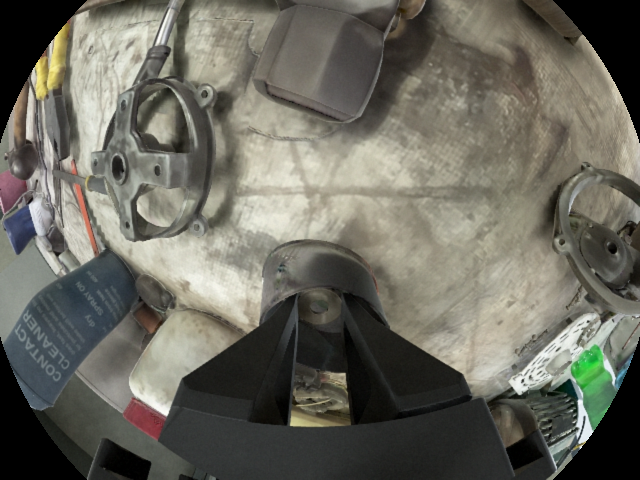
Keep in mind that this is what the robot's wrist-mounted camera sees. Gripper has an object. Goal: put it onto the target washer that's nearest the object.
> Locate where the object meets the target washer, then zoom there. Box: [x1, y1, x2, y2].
[260, 200, 410, 350]
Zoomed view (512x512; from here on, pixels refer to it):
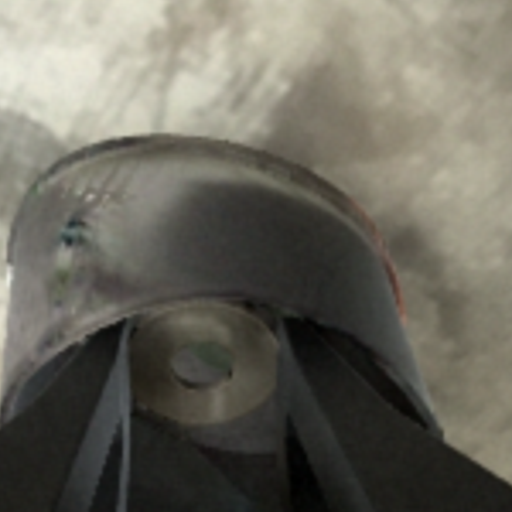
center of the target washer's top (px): (247, 326)
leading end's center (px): (202, 359)
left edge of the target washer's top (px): (174, 313)
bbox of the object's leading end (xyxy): [124, 295, 281, 416]
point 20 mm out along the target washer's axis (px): (233, 410)

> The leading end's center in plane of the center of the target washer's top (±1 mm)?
no
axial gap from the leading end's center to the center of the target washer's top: 21.4 mm
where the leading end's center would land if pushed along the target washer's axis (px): (221, 270)

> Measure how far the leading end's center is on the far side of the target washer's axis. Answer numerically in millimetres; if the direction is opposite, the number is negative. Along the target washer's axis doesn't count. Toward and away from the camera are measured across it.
-12.0

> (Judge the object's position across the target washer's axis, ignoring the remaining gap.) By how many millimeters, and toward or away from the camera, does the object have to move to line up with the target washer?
12.0 mm away from the camera.

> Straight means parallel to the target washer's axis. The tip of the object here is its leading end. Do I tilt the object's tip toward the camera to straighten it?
Yes.

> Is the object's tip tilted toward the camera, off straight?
No.

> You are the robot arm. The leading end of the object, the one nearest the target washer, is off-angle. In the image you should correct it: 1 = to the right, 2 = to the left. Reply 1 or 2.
1

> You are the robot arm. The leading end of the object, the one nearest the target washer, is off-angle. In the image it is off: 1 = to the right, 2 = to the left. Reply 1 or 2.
2
